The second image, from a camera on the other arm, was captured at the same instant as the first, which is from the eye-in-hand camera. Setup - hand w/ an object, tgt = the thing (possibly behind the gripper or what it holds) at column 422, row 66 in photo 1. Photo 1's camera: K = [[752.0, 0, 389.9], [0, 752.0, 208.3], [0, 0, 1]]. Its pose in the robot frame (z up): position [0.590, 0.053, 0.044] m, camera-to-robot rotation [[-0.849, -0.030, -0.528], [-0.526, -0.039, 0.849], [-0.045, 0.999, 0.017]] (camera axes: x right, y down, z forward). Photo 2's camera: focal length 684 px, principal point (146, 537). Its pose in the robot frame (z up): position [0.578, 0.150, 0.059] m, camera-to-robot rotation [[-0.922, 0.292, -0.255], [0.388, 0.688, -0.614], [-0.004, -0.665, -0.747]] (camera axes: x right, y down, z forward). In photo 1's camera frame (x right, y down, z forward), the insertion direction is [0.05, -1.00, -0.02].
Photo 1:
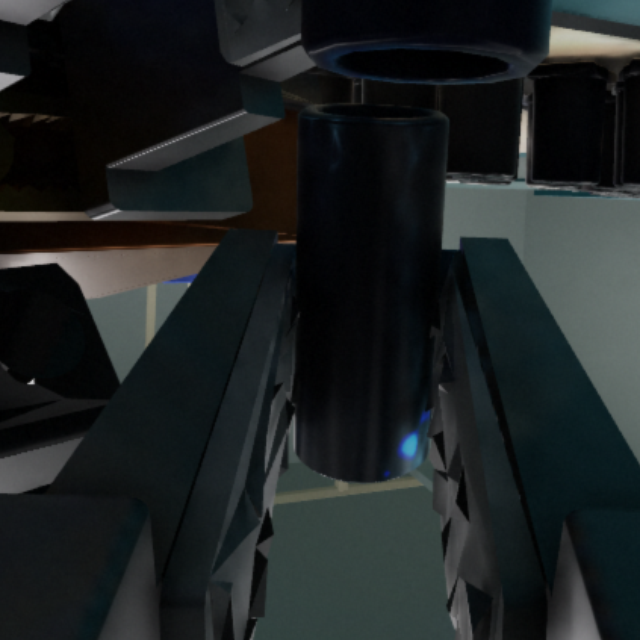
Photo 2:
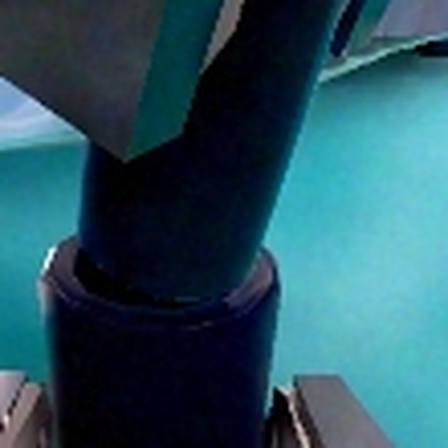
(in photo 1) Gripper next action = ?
Tilt the object's back end 12° closer to the camera, pivoting on its leading end. Move the object 3.7 mm right and 3.0 mm closer to the camera. Then slide it straight in.
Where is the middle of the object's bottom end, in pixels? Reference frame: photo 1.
(374, 110)
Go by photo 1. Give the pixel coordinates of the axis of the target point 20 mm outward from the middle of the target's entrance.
(411, 319)
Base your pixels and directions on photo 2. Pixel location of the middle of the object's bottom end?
(166, 248)
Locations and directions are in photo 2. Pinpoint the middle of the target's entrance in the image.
(160, 261)
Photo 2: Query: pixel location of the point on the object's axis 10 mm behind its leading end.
(200, 93)
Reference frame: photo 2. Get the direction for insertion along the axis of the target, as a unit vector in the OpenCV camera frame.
[0.00, 0.66, 0.75]
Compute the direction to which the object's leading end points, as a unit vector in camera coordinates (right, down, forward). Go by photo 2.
[-0.17, 0.56, 0.81]
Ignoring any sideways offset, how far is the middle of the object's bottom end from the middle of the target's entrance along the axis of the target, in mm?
3.3 mm
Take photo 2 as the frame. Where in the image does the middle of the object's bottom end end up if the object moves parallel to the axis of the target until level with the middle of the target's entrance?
(165, 292)
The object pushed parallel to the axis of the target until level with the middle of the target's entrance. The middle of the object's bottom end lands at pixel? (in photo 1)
(376, 70)
